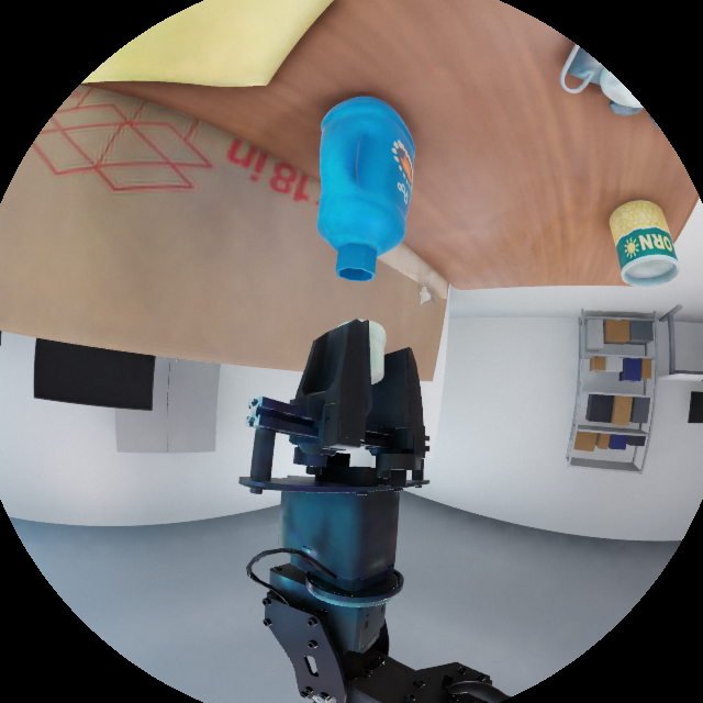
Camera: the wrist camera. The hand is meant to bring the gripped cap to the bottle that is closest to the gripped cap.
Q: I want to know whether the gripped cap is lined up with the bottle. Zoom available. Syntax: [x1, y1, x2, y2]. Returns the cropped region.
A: [290, 240, 420, 370]
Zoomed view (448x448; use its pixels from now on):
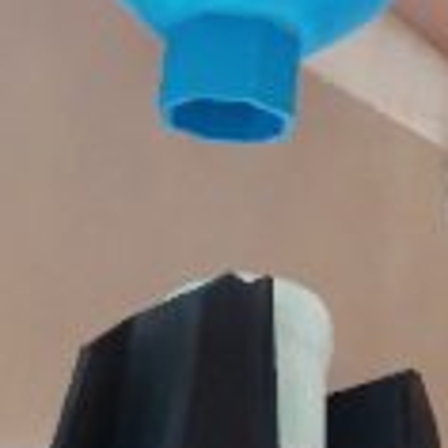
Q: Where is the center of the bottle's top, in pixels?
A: (226, 121)
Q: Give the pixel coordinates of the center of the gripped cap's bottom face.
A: (239, 323)
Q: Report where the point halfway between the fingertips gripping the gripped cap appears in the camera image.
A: (277, 372)
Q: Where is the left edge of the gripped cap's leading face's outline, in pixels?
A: (148, 323)
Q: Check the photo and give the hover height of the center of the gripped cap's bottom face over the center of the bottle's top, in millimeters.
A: 28.9 mm
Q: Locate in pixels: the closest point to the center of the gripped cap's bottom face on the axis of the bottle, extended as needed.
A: (203, 316)
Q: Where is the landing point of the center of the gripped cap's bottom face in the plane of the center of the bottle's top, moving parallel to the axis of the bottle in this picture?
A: (260, 134)
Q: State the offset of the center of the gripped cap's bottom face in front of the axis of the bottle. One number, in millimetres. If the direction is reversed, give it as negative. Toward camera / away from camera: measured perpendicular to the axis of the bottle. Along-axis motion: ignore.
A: -4.1
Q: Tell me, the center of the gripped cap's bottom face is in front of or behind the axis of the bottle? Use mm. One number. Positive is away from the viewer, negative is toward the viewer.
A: 4.1
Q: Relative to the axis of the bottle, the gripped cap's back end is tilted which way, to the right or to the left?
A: Right
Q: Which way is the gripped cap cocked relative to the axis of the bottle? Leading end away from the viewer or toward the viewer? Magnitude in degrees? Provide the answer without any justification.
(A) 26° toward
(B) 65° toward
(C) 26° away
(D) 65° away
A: C
